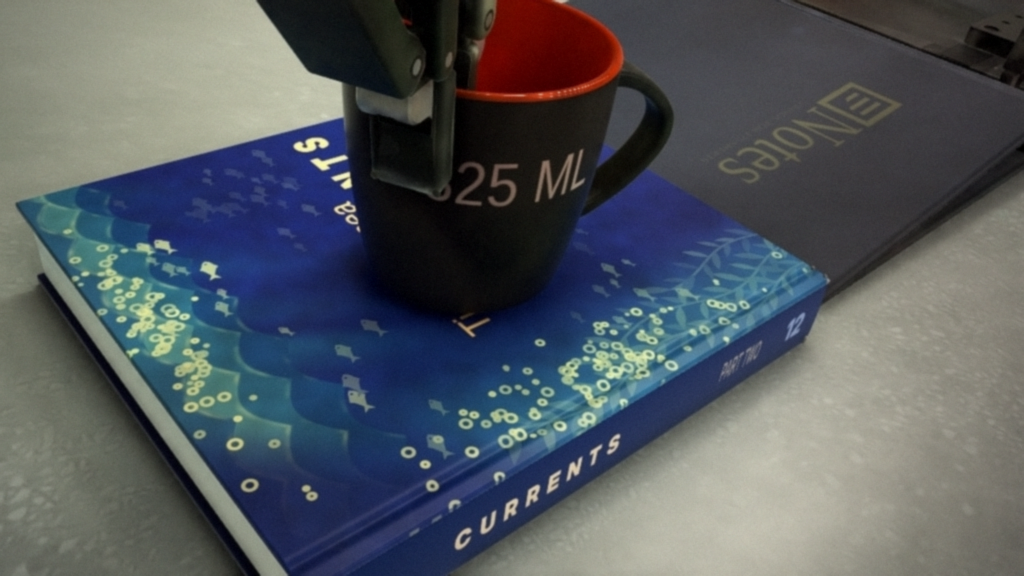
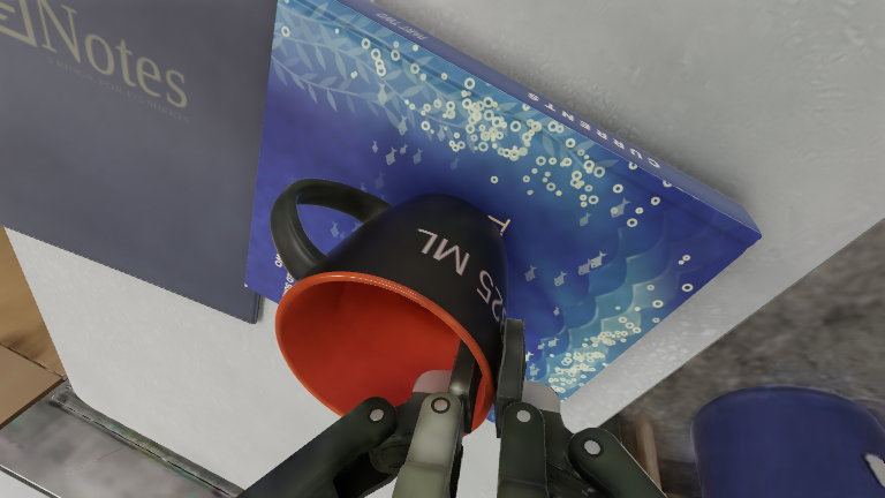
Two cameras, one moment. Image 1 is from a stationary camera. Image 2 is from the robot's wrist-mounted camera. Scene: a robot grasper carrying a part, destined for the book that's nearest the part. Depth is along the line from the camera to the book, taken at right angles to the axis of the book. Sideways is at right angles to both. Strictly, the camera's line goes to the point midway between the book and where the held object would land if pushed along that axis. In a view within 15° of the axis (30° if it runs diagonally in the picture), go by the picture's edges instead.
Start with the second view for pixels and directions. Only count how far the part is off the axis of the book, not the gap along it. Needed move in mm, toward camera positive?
-18.8 mm

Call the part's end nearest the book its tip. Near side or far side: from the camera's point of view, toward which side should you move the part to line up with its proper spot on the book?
Far side

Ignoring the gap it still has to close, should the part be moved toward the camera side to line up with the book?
No
